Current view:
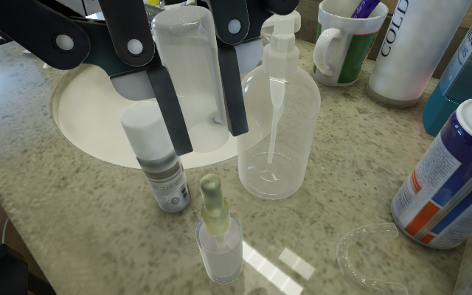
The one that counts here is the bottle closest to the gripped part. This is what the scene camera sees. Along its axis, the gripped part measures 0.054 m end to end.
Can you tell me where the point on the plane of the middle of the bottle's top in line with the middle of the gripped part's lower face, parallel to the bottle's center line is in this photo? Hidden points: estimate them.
[213, 177]
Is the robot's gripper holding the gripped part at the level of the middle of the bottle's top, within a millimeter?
No
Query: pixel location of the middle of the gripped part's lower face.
[207, 136]
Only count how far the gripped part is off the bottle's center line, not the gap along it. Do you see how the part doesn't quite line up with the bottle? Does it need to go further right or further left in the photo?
It needs to go further left.
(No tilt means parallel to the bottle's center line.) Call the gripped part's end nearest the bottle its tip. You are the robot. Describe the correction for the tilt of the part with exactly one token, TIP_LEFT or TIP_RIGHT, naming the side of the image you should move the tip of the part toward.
TIP_LEFT
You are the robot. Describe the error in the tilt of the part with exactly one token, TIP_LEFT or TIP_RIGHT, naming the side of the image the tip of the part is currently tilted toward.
TIP_RIGHT
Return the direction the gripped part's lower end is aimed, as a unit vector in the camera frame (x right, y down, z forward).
[0.08, 0.69, 0.72]
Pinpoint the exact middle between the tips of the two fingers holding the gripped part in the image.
[207, 133]
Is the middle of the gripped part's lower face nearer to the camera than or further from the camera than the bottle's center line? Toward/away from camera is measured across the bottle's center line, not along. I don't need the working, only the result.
Further
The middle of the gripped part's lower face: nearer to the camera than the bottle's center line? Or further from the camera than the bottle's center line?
Further
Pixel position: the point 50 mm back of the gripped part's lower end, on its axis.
[182, 27]
